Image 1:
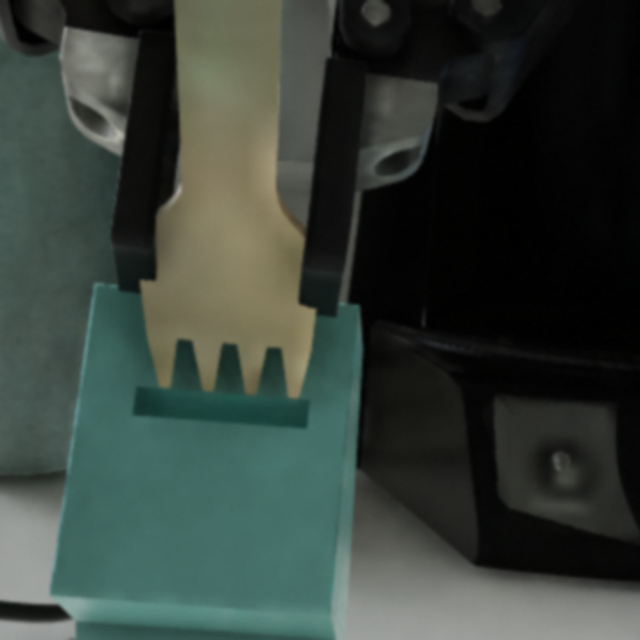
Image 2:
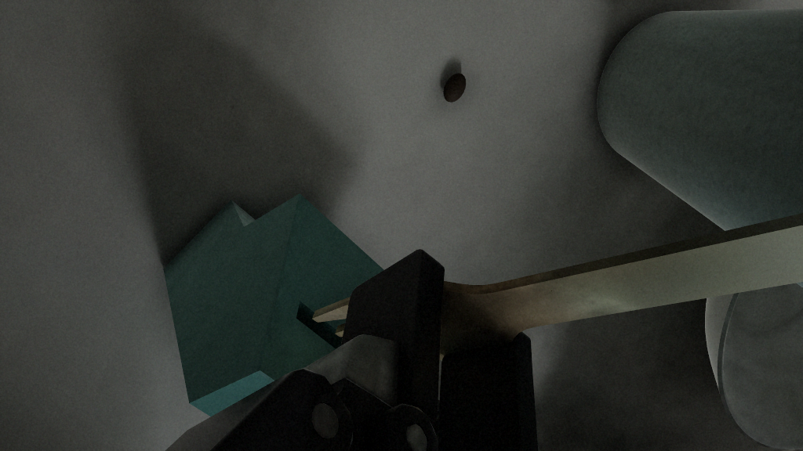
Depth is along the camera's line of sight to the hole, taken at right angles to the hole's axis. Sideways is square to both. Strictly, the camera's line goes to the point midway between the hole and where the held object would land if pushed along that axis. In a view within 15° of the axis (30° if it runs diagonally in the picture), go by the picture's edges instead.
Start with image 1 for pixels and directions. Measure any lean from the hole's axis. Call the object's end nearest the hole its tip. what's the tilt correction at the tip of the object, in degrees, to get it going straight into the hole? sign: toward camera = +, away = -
-14.6°
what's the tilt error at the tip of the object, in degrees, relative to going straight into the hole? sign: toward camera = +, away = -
+14.6°
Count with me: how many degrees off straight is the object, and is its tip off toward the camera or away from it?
14.6 degrees, toward the camera.
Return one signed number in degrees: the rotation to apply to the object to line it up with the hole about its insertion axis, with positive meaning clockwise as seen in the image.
2.2
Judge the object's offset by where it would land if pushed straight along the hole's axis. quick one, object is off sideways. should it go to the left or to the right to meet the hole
to the left
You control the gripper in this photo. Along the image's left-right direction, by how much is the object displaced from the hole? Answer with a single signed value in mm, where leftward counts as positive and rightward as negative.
-2.6 mm
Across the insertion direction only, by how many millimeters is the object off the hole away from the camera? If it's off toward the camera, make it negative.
+1.2 mm
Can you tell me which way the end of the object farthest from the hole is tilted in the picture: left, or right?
Right
